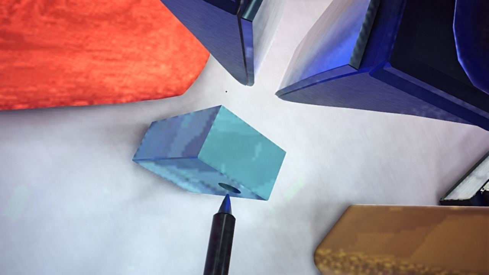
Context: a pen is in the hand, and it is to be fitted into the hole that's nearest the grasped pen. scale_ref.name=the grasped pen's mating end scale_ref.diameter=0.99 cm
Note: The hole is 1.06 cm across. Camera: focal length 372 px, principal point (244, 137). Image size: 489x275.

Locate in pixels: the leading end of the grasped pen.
(227, 194)
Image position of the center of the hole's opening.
(229, 188)
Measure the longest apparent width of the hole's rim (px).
24 px
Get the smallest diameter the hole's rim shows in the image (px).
5 px
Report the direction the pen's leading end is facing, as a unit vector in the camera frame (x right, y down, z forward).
[0.12, -0.86, 0.49]
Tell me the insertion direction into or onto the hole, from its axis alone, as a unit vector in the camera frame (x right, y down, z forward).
[0.37, -0.86, 0.34]
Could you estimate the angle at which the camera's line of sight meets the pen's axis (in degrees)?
70°
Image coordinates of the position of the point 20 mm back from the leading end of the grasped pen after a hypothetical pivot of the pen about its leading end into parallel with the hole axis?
(209, 237)
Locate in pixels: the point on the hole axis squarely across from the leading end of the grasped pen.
(227, 192)
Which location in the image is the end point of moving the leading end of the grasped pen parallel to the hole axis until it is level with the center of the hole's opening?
(229, 190)
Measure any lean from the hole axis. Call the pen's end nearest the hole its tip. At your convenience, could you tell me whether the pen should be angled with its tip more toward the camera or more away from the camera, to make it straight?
Toward
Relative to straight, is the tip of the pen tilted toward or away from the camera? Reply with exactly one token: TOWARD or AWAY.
AWAY
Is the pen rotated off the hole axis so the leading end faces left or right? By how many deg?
left, 13°
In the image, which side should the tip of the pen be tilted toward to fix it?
Right
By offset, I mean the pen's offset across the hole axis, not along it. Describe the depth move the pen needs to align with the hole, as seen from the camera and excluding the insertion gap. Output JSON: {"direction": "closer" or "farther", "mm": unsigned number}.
{"direction": "closer", "mm": 4.7}
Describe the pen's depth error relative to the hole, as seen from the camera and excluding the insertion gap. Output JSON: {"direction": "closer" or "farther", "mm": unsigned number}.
{"direction": "farther", "mm": 4.7}
